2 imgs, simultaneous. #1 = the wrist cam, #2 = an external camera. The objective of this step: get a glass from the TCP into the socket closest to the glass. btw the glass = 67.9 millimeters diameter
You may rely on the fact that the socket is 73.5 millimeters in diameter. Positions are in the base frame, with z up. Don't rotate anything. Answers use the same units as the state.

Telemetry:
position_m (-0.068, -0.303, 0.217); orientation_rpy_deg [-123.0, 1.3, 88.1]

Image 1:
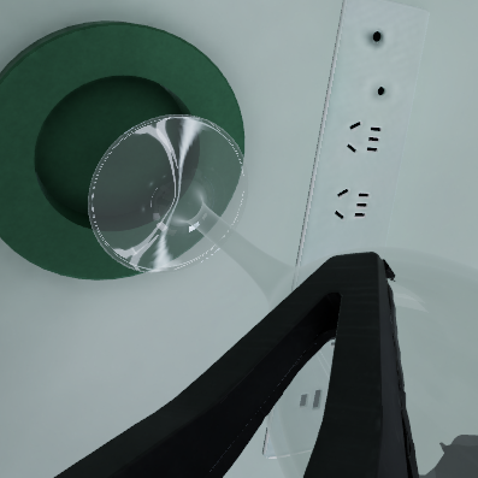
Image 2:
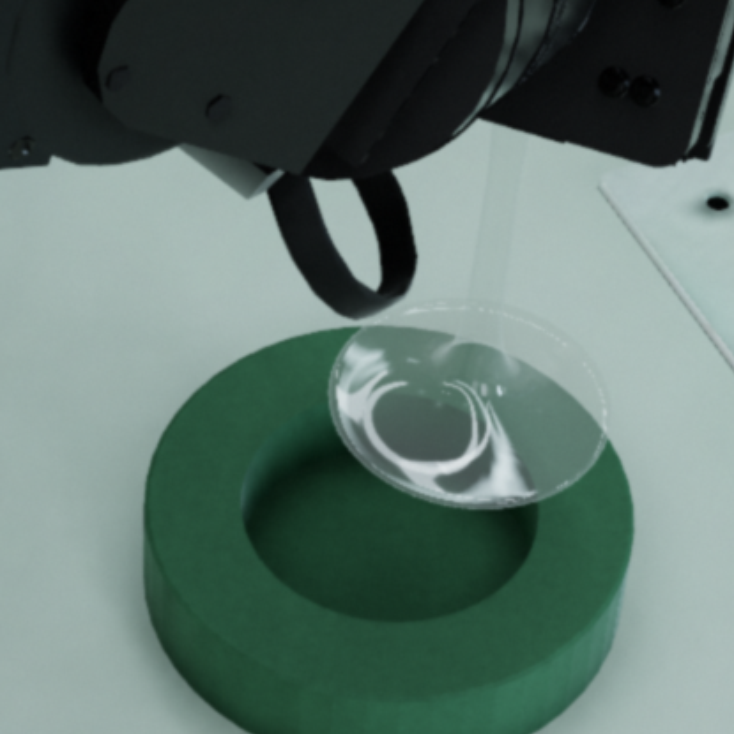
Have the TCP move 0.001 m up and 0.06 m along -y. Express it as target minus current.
(0.000, -0.060, 0.001)

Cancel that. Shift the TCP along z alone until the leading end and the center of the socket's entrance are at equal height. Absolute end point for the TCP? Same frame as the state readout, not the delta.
(-0.068, -0.303, 0.180)

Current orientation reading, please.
[-123.0, 1.3, 88.1]
